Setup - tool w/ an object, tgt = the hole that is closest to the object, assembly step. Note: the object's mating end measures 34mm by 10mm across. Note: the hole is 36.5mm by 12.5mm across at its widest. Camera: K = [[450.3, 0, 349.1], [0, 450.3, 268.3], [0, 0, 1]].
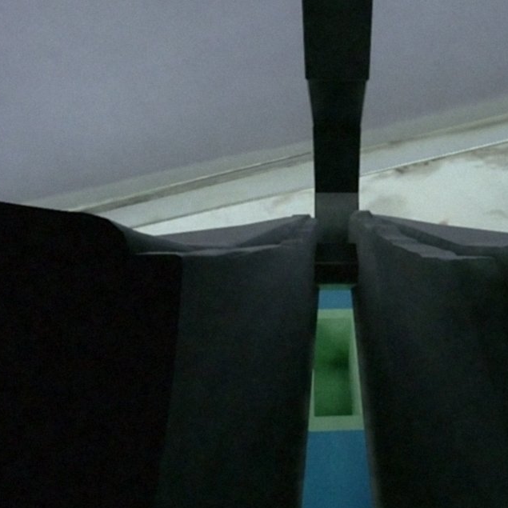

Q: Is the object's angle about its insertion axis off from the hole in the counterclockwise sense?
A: No.

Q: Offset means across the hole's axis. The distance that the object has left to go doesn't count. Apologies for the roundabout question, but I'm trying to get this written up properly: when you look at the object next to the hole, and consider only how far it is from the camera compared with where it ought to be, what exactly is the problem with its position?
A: It's too close to the camera

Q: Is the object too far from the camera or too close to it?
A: Too close to the camera, by 8.8 mm.

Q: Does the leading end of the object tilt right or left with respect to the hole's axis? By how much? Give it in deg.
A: Right, 1°

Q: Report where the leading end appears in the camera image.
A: x=336, y=289

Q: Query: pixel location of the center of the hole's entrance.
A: x=334, y=362

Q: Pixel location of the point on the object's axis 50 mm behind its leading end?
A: x=337, y=60

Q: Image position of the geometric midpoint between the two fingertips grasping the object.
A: x=336, y=201

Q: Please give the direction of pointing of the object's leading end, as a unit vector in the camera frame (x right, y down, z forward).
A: [-0.02, 0.77, 0.64]

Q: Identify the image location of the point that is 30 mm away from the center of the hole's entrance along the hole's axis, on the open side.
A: x=336, y=287

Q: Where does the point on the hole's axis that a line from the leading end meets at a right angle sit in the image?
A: x=336, y=265

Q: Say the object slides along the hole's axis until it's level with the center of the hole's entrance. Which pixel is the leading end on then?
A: x=334, y=386
